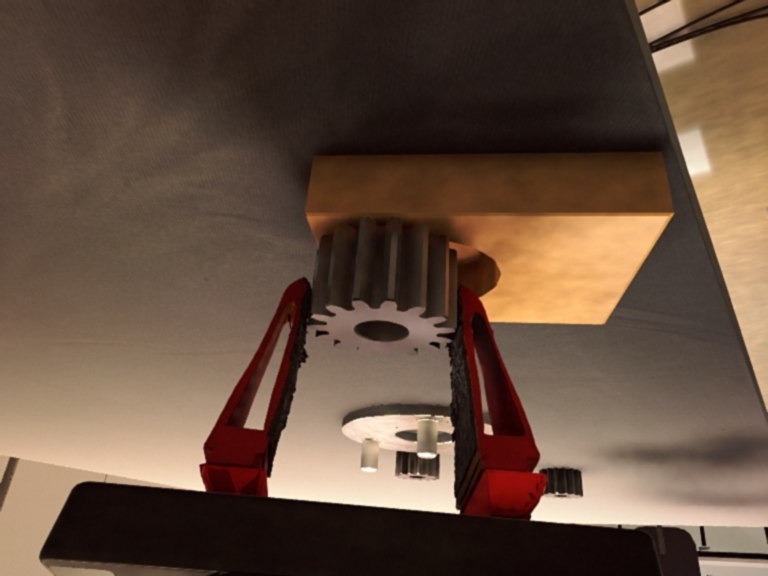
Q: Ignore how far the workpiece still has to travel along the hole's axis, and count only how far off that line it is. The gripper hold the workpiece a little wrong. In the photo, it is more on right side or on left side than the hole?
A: Left side

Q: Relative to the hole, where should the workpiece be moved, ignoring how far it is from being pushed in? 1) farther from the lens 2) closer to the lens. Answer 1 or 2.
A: 1
